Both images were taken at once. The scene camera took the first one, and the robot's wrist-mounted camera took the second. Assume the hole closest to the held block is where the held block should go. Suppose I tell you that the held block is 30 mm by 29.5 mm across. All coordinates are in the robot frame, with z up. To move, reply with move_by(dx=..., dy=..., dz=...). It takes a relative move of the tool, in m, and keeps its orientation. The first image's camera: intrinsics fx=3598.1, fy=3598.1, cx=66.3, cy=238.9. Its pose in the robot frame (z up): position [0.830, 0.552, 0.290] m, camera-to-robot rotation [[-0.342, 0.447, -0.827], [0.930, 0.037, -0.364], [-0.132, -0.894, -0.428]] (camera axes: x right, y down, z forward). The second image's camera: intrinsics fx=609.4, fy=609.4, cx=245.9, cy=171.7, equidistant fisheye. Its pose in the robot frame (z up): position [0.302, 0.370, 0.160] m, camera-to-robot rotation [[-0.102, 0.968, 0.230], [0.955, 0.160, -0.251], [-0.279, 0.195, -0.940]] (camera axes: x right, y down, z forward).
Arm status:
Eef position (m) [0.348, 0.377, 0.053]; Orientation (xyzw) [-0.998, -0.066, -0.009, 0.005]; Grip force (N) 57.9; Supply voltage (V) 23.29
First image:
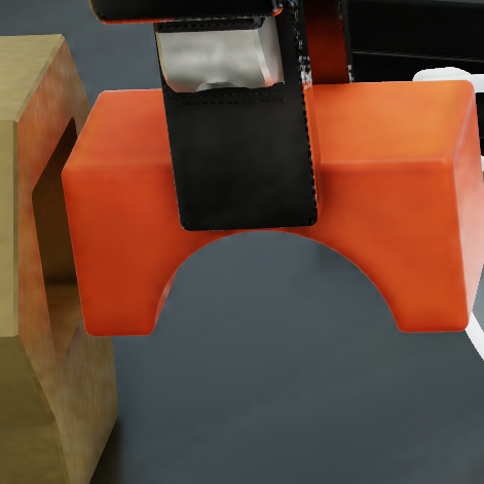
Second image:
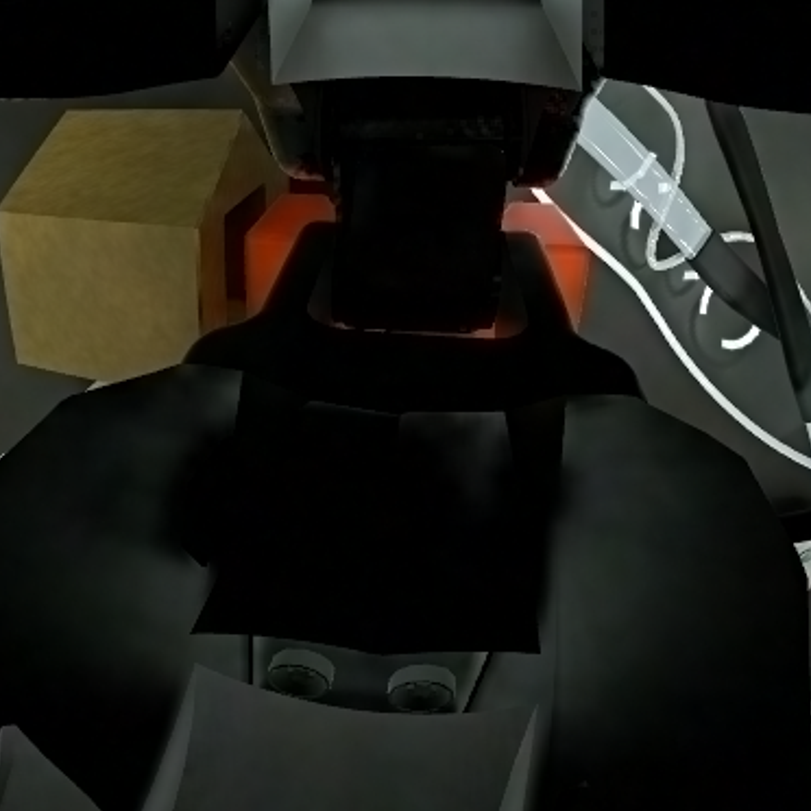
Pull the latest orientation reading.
[-0.998, -0.066, -0.009, 0.005]
